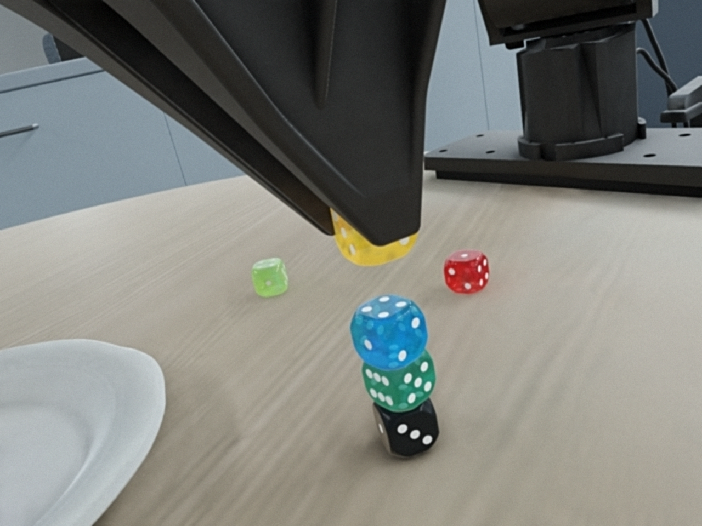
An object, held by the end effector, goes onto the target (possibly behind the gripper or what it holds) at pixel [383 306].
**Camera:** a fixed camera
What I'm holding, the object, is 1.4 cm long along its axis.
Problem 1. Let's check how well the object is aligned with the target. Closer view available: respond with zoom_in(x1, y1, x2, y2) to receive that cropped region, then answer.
zoom_in(280, 210, 520, 450)
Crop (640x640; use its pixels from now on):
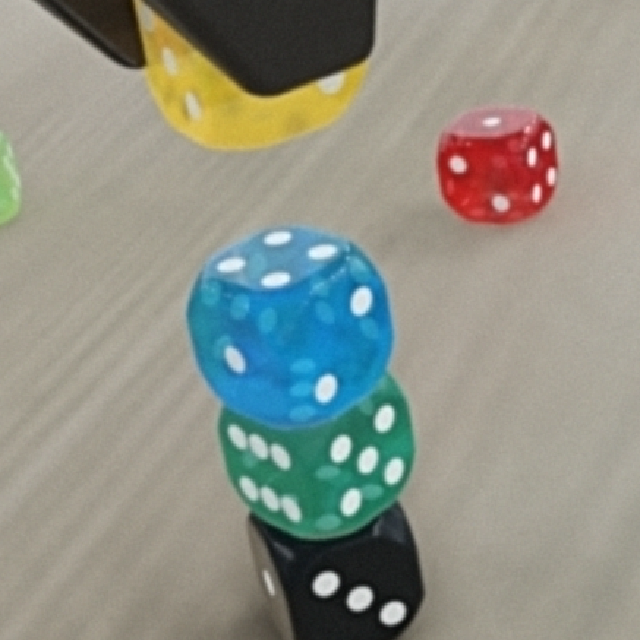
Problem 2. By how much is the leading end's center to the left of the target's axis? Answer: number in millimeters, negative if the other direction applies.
-1.2
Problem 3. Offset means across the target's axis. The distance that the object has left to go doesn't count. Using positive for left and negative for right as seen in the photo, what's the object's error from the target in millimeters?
-1.2 mm
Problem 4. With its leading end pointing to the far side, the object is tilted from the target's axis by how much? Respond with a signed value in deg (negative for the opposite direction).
0.3
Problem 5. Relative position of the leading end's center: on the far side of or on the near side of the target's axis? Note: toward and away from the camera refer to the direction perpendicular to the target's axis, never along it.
near side
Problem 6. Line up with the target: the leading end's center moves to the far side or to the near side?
far side
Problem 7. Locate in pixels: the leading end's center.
(263, 117)
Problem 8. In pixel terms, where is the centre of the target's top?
(276, 258)
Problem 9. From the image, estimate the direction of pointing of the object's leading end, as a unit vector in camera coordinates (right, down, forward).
[0.18, 0.91, 0.36]
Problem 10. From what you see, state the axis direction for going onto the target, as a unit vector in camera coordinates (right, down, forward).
[0.20, 0.91, 0.36]
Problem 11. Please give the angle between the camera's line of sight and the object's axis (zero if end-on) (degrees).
69.0 degrees
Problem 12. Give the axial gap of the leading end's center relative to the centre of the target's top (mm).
17.9 mm
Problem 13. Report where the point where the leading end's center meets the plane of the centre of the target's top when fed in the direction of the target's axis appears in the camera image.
(301, 310)
